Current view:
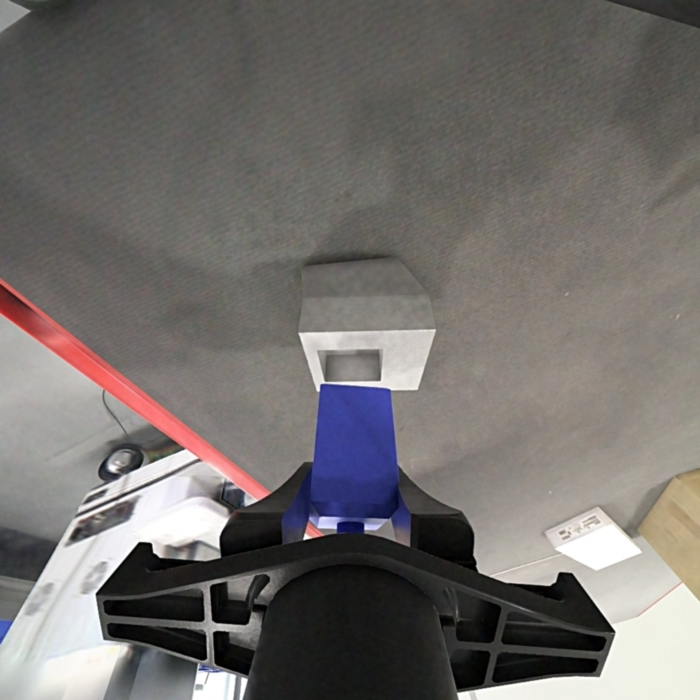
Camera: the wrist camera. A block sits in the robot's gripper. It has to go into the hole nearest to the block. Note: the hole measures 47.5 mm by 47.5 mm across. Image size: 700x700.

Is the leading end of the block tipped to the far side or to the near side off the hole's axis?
Far side
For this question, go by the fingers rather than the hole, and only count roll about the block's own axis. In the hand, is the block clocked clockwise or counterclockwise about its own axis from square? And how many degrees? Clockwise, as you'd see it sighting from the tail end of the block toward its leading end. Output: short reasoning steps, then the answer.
Across its leading end, its midline runs from (319, 399) to (382, 403)
Square in the fingers, that would run from (319, 401) to (383, 401)
So it's rolled about 8° clockwise
Final answer: Clockwise, 8 degrees
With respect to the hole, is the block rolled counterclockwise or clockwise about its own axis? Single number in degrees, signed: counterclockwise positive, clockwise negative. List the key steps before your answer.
Across its leading end, its midline runs from (319, 399) to (382, 403)
Matched to the hole, that would run from (320, 402) to (383, 401)
So it's rolled about 10° clockwise
Final answer: -10
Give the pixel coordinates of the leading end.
(351, 401)
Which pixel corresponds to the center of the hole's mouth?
(351, 366)
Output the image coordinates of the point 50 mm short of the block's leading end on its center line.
(351, 475)
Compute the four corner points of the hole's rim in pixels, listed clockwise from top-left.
(316, 350), (383, 348), (380, 381), (324, 382)
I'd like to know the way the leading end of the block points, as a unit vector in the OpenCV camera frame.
[0.01, -0.77, 0.64]
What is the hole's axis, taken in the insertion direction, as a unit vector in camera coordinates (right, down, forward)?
[0.01, -0.82, 0.57]
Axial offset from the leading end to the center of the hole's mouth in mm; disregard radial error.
31.4 mm
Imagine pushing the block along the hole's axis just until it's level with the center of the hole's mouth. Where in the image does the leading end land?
(351, 363)
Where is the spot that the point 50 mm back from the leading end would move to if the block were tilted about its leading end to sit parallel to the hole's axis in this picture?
(351, 477)
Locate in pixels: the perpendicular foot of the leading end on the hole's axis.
(351, 404)
